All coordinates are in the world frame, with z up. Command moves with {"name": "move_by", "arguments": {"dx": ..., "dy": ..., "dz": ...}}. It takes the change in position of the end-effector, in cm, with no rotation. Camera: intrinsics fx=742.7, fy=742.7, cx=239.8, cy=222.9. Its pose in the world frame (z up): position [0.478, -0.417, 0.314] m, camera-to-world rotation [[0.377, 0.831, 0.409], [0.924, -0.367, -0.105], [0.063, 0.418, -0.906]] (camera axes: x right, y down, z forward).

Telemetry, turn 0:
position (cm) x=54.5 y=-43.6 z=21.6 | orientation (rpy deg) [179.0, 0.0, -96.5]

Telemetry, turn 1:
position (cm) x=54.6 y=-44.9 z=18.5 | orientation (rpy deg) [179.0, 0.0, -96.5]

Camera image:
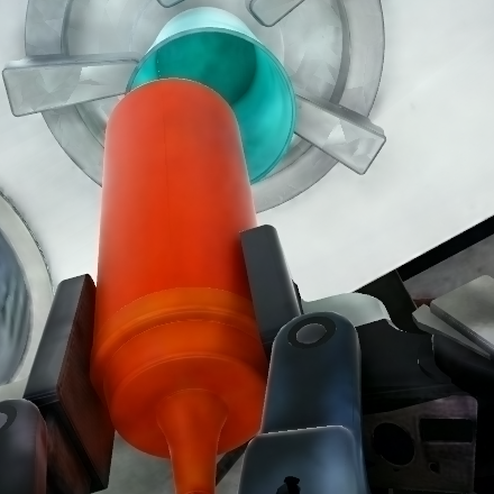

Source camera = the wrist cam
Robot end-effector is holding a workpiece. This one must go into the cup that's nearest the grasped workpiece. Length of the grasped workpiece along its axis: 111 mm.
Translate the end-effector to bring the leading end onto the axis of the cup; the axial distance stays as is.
{"name": "move_by", "arguments": {"dx": 0.1, "dy": 1.1, "dz": 0.0}}
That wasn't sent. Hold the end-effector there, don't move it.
{"name": "move_by", "arguments": {"dx": 0.0, "dy": 0.0, "dz": 0.0}}
